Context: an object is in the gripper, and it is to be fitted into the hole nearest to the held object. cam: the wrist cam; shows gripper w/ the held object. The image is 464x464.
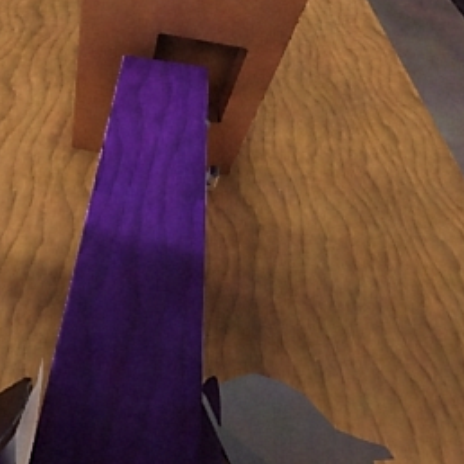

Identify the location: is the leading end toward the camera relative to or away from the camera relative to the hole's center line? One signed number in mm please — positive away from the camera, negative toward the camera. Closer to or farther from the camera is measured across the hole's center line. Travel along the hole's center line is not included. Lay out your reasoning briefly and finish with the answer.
Leading end at (159,96), hole at (191,81)
Gap along the axis ≈ 4.5 mm
Pushed straight in, it lands at (160,88)
Its miss has a component of 8.4 px away from the camera
Scale that way ≈ 2.14 px/mm
Offset = 8.4 / 2.14 = 3.9 mm
Answer: +3.9
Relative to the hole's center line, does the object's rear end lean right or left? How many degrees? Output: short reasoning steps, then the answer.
Leading end at (159,96)
50 mm back along its center line: (143,223)
If it were straight, that would be at (147,220)
The difference has a component of 4.0 px left
At about 3.69 px/mm, that's 4.0 / 3.69 = 1.1 mm
Its rear end leans asin(1.1 / 50) = 1° that way, so its leading end points right
Answer: Left, 1°
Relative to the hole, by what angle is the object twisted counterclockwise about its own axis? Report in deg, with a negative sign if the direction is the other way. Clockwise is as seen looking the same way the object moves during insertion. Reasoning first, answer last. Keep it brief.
Across its leading end, its midline runs from (120,90) to (199,102)
Matched to the hole, that would run from (120,89) to (198,104)
So it's rolled about 3° counterclockwise
Answer: +3
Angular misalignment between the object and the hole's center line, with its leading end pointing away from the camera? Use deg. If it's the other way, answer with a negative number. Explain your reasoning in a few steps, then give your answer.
If it were straight, the object would be seen about 42° from end-on
It's seen about 44° from end-on
Its rear end leans 44 - 42 = 2° away from the camera, so its leading end points toward the camera
Answer: -2
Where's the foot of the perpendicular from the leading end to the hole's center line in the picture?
(191,90)
